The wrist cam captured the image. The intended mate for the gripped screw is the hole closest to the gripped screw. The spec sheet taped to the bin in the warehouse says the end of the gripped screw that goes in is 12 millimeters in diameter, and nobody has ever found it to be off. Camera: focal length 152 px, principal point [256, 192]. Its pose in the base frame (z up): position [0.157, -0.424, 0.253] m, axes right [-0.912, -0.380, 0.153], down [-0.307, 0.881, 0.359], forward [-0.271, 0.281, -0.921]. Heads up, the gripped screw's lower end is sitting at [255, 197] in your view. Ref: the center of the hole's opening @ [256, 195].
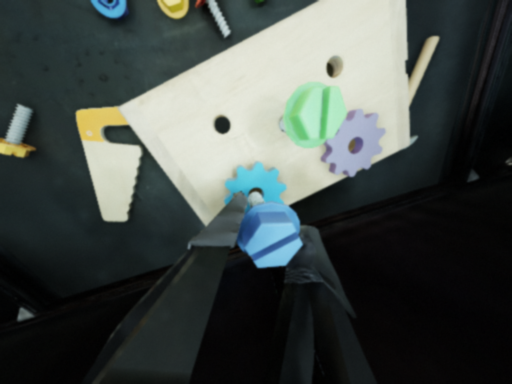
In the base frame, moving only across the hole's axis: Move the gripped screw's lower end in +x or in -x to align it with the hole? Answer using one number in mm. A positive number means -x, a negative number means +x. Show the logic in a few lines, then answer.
Move right ≈ 1.7 mm, along [-0.74, -0.67, 0.00]
Move away from the camera ≈ 0.0 mm, along [-0.67, 0.74, 0.00]
x: 1.7 × -0.74 + 0.0 × -0.67 = -1.3 mm
So: 1.3
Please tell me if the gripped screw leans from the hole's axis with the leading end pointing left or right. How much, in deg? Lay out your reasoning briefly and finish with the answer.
Leading end at [255, 197]
50 mm back along its center line: [270, 234]
If it were straight, that would be at [269, 236]
The difference has a component of 1.5 px right
At about 1.97 px/mm, that's 1.5 / 1.97 = 0.8 mm
Its rear end leans asin(0.8 / 50) = 1° that way, so its leading end points left
So: 1° left
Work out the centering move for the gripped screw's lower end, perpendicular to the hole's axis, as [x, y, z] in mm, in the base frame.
[-1.3, -1.1, 0.0]
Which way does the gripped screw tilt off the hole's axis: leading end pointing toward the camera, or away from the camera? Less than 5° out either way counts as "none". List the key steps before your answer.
If it were straight, the gripped screw would be seen about 25° from end-on
It's seen about 24° from end-on
Its rear end leans 25 - 24 = 1° toward the camera, so its leading end points away from the camera
So: none
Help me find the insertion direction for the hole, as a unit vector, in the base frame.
[0.00, 0.00, -1.00]
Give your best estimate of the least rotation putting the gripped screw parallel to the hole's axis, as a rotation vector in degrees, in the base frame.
[-1, 0, 0]
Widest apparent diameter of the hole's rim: 16 px
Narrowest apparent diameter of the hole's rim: 14 px
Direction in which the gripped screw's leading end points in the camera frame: [-0.16, -0.34, 0.93]
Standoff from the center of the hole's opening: 4.6 mm
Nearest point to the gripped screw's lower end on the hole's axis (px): [257, 197]
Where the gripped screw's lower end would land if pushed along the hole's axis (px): [254, 195]
